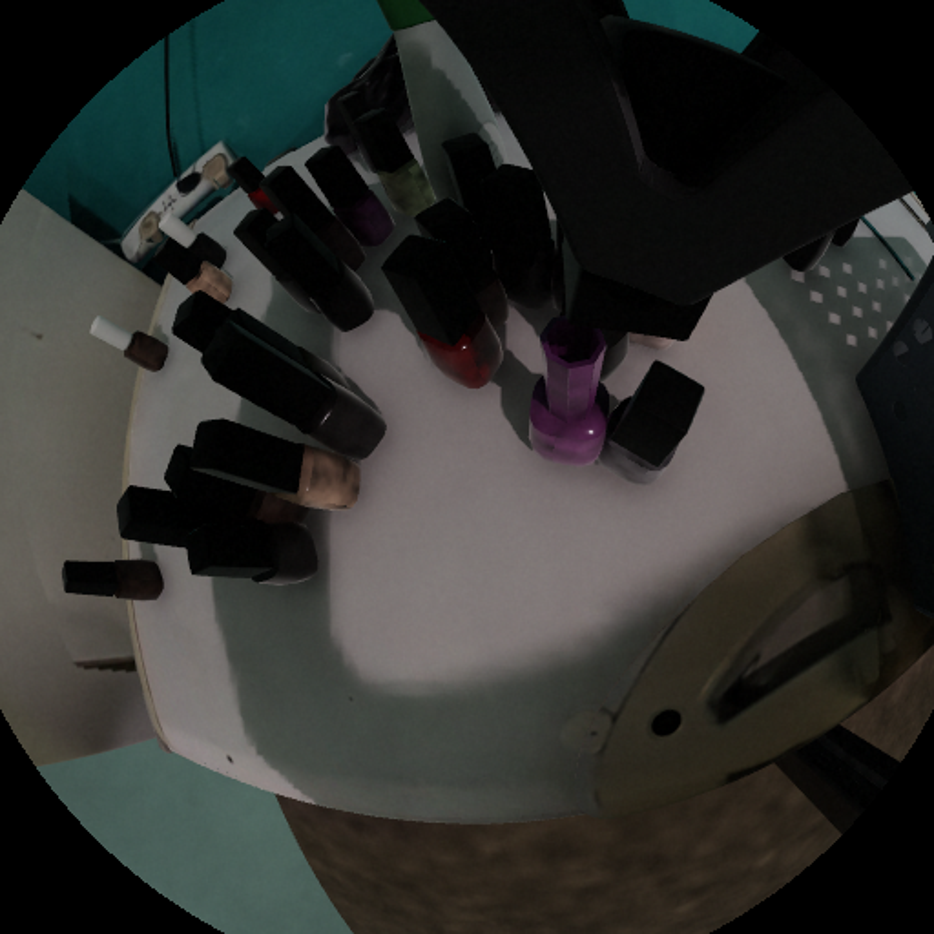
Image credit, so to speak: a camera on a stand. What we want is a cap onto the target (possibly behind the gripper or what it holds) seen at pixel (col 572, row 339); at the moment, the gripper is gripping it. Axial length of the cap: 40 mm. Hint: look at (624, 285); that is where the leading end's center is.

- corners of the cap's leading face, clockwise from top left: (561, 240), (667, 256), (690, 342), (566, 325)
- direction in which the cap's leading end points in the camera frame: [0.10, 0.27, 0.96]
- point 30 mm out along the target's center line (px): (573, 242)
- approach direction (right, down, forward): [0.24, 0.20, 0.95]
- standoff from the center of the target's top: 25.1 mm
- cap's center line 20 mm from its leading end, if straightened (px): (639, 185)
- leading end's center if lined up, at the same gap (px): (573, 263)
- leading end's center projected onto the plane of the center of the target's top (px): (609, 358)
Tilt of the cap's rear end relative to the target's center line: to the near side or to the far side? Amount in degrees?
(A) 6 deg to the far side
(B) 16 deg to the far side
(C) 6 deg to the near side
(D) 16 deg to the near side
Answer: A
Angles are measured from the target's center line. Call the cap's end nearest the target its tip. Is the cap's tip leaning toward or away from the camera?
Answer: It's leaning toward the camera.
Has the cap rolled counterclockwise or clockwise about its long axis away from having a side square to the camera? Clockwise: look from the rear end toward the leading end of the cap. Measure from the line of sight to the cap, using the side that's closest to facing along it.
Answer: counterclockwise
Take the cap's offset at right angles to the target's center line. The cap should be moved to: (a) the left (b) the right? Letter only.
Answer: a
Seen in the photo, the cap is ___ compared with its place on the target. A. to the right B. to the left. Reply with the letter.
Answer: A
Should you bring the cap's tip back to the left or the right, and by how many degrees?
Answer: The right, 7°
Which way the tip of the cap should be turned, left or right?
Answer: It should be turned to the right.
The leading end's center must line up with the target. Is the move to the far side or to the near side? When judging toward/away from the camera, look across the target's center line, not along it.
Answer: far side
